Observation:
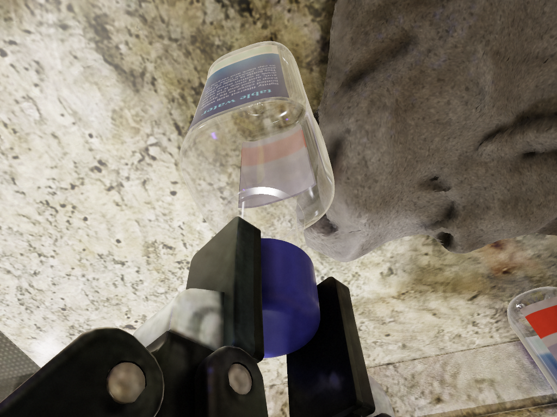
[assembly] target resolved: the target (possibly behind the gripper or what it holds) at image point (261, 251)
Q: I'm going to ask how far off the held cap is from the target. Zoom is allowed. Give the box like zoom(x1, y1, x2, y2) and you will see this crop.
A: zoom(160, 120, 380, 340)
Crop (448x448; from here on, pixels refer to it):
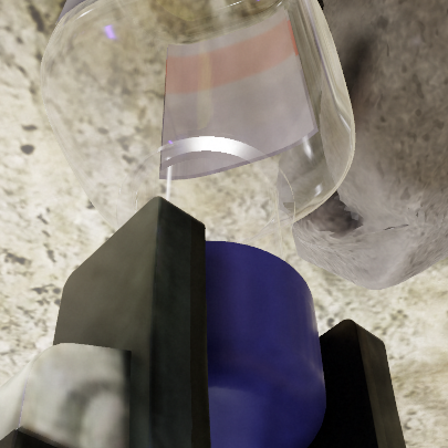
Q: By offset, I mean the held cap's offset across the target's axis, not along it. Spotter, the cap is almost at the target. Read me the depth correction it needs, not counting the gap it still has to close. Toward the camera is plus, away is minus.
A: -2 mm
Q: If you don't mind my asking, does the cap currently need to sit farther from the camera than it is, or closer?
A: farther
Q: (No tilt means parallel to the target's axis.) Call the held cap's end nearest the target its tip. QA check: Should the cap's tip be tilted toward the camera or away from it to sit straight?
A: The tip should be tilted 5° away from the camera.
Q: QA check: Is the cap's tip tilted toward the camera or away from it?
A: The tip is tilted 5° toward the camera.
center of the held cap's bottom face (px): [208, 315]
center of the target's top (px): [207, 268]
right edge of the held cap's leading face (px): [313, 312]
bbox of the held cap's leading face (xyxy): [101, 238, 313, 379]
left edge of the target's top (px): [127, 270]
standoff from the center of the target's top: 13 mm
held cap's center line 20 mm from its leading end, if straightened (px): [210, 428]
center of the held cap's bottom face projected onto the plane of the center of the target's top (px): [207, 259]
